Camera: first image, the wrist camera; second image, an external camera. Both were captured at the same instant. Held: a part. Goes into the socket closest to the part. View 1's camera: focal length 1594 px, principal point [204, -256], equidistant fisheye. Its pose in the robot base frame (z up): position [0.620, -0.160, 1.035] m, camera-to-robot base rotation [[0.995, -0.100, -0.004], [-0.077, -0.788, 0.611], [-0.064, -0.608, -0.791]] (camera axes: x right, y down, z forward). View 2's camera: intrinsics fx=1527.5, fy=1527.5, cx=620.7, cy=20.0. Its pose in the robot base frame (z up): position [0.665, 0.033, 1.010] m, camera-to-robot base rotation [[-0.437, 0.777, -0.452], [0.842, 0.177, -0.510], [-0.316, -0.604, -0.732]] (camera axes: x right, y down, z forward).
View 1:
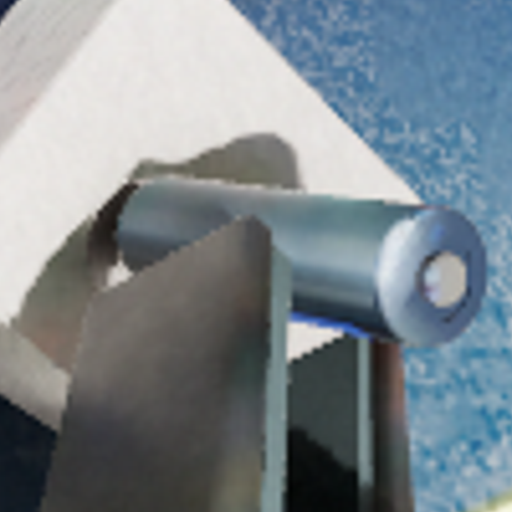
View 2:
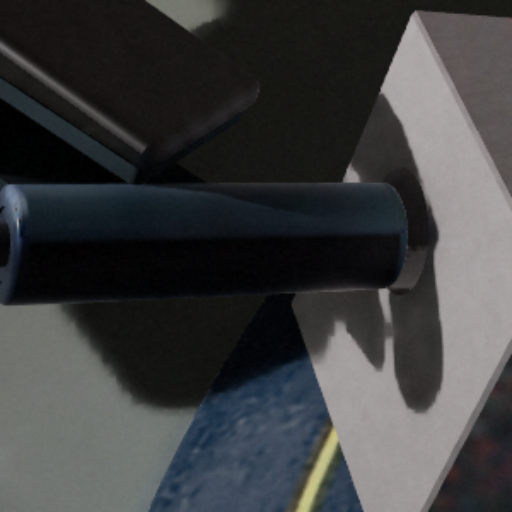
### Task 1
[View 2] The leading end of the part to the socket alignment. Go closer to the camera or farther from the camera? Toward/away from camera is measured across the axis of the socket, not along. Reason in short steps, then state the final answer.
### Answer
View 2: leading end at [387, 235], socket at [399, 230]
View 1: leading end at [164, 232], socket at [149, 248]
Let g be the gap along the axis, d the offset away from view 2's camera, and s the offset downward in view 2
s ≈ 0.6 mm
In view 2 it looks 1.6 mm out along the axis: 0.9 g + 0.44 d = 1.6
In view 1 it looks -2.2 mm across the axis (down is positive): 0.95 d - 0.32 s = -2.2
Solving: g = 2.8 mm, d = -2.1 mm
=> farther
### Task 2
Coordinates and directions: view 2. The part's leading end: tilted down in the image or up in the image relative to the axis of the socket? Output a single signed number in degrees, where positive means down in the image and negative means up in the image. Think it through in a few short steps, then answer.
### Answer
Leading end at [387, 235]
30 mm back along its center line: [164, 240]
If it were straight, that would be at [164, 238]
The difference has a component of 2.4 px down in the image
At about 8.23 px/mm, that's 2.4 / 8.23 = 0.3 mm
Its rear end leans asin(0.3 / 30) = 1° that way, so its leading end points up in the image
=> -1
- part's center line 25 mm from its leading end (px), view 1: [288, 254]
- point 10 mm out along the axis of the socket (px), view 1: [193, 257]
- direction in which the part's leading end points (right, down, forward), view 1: [-0.55, 0.16, 0.82]
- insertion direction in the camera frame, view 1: [-0.55, 0.16, 0.82]
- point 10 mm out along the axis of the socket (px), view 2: [330, 231]
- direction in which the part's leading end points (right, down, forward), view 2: [0.82, 0.06, 0.56]
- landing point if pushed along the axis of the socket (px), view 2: [406, 235]
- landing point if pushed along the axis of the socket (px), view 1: [152, 230]
